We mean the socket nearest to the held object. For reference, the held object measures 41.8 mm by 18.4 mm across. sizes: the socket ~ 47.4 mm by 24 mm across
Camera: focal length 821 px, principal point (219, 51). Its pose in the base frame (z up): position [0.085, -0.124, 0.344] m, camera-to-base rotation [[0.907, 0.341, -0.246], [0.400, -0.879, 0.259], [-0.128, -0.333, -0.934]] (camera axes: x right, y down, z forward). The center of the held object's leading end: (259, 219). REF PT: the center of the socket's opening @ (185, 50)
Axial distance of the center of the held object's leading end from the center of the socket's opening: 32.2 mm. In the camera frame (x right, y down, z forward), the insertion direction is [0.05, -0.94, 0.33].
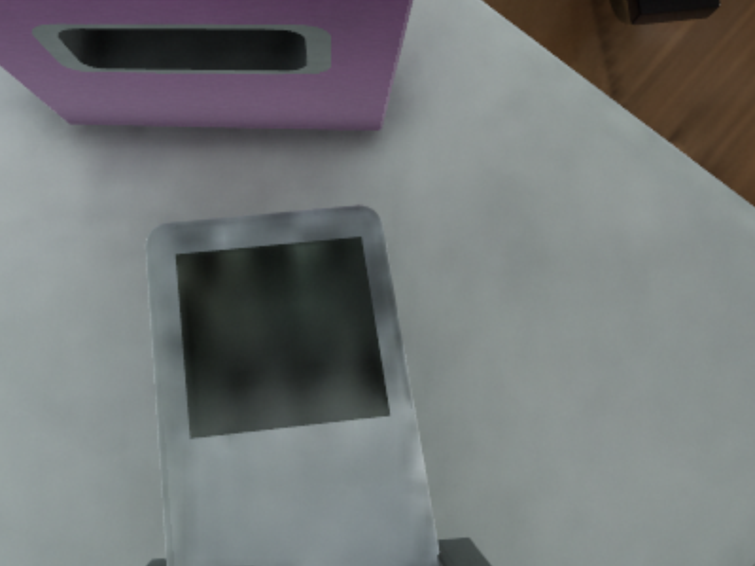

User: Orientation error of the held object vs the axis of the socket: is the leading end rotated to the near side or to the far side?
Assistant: far side

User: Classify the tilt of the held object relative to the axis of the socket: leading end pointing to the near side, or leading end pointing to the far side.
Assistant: far side

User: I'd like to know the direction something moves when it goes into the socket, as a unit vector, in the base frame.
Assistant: [-0.35, 0.94, 0.00]

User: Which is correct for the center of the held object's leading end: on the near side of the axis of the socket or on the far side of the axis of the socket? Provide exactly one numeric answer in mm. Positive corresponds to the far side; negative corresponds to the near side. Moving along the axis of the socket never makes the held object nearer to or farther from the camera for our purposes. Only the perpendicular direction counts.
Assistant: -2.0

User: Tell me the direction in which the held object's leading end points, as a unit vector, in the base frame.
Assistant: [-0.50, 0.87, -0.02]

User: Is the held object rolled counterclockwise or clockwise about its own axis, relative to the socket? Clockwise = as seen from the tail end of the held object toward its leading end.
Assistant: clockwise

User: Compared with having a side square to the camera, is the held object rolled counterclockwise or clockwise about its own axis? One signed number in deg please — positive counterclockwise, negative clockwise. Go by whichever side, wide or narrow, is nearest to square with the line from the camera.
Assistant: -7

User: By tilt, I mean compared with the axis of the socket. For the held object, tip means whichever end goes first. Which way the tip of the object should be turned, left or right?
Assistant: It should be turned to the right.

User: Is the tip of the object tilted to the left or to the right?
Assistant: The tip is tilted to the left.

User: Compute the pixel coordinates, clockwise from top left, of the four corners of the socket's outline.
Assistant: (50, 28), (304, 29), (308, 71), (85, 68)

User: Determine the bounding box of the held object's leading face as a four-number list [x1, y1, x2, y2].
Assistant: [148, 200, 377, 236]

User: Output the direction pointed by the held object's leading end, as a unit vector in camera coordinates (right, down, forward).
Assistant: [-0.10, -0.93, 0.36]

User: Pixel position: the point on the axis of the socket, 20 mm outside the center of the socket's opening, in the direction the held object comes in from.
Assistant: (178, 150)

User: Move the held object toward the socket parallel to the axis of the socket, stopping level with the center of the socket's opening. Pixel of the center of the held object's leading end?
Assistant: (265, 51)

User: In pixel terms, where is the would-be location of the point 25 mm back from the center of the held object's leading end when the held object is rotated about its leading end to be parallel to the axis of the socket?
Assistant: (254, 366)
